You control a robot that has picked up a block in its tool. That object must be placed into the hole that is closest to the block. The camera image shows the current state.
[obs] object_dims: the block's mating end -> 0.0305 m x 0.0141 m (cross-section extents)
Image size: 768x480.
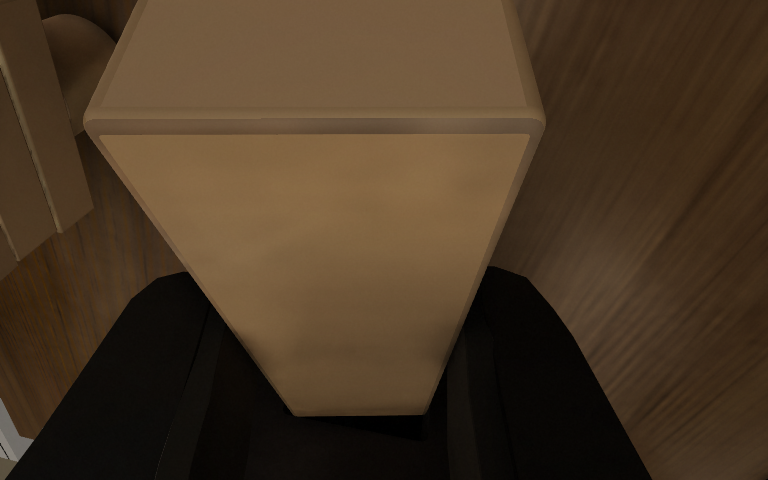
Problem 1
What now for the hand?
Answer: Twist the block 11° clockwise, as seen from its rear end. Then slide it straight in.
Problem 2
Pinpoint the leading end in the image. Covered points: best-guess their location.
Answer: (360, 385)
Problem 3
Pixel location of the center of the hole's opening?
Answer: (361, 389)
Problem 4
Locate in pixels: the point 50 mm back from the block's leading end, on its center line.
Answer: (352, 296)
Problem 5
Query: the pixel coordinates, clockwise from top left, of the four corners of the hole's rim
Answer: (301, 341), (435, 367), (426, 442), (281, 413)
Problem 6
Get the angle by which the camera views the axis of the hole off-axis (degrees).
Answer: 13°
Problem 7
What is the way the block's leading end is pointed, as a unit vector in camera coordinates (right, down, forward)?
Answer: [-0.02, 0.52, 0.85]
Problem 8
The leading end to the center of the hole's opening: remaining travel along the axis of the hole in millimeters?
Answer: Can't tell exactly from nearly end-on: about 0 to 11 mm. A look from the side would settle it.
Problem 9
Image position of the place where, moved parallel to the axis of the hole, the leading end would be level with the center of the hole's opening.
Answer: (360, 387)
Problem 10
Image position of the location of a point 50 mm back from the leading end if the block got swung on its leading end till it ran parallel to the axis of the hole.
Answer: (361, 301)
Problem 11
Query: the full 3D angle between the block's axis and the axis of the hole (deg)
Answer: 2°
